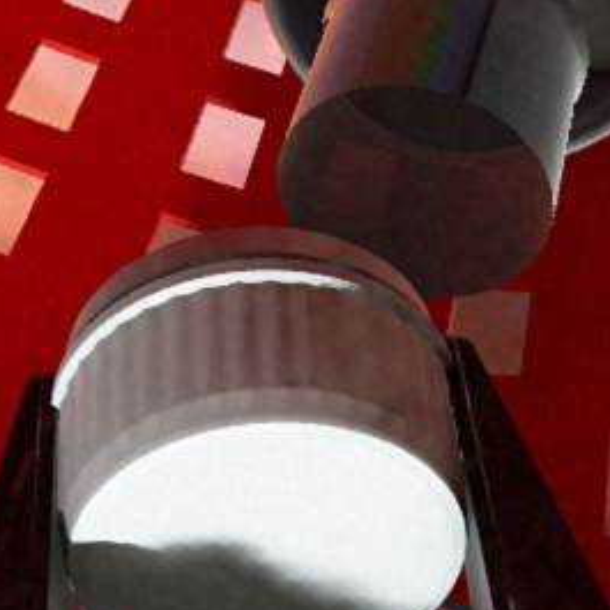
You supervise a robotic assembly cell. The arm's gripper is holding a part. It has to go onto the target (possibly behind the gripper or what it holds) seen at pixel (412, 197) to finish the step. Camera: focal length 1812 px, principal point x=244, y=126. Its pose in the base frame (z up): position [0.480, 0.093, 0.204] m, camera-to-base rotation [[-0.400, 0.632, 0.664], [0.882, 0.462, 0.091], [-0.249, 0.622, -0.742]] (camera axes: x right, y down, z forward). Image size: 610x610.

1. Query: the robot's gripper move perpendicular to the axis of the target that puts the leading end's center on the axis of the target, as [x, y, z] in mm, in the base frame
[-12.0, 5.4, 0.0]

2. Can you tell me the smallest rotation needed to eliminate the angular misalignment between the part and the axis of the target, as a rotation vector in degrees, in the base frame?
[16, 9, 0]

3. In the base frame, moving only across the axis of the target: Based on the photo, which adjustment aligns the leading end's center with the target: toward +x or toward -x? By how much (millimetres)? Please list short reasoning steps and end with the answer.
Move to the right ≈ 8.1 mm, along [-0.24, 0.97, 0.00]
Move further from the camera ≈ -10.3 mm, along [0.97, 0.24, 0.00]
x: 8.1 × -0.24 + -10.3 × 0.97 = -11.9 mm
=> 11.9 mm -x

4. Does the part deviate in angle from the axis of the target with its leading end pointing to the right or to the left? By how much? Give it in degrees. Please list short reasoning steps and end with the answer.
Leading end at x=251, y=362
10 mm back along its center line: x=259, y=462
If it were straight, that would be at x=217, y=461
The difference has a component of 40.7 px to the right
At about 13.78 px/mm, that's 40.7 / 13.78 = 3.0 mm
Its rear end leans asin(3.0 / 10) = 17° that way, so its leading end points to the left
=> 17° left

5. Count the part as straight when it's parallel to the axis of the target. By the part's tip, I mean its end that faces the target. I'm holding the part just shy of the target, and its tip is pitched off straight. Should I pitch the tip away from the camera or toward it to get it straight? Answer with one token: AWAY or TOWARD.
TOWARD

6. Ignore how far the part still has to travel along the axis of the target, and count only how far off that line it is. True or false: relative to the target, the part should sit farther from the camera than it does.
False

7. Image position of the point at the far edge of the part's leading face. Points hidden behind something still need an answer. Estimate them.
x=220, y=485

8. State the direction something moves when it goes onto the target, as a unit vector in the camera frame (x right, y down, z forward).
[0.25, -0.62, 0.74]

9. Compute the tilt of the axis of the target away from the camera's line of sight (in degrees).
42

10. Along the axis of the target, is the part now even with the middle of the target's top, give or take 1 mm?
No

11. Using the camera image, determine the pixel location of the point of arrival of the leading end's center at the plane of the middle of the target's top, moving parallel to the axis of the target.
x=287, y=255
